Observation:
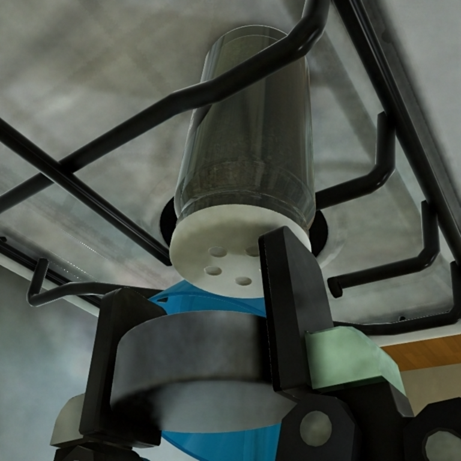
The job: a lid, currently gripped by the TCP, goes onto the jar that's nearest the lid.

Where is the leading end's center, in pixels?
(210, 350)
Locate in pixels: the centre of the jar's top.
(239, 265)
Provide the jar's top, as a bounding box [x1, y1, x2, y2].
[170, 221, 311, 300]
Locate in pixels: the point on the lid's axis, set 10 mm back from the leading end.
(210, 392)
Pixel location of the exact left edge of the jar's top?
(168, 258)
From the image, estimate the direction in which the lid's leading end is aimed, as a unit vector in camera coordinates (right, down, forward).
[-0.03, -0.79, 0.61]
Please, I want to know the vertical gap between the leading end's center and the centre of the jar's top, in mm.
24.6
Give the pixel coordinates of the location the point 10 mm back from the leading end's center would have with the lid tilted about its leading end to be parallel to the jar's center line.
(205, 392)
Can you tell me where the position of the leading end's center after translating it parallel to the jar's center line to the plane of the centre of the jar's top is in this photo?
(220, 264)
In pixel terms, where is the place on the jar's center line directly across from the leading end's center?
(232, 351)
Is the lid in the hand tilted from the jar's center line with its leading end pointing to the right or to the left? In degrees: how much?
6 degrees left
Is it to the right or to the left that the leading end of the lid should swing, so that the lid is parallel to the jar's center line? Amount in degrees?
6 degrees right
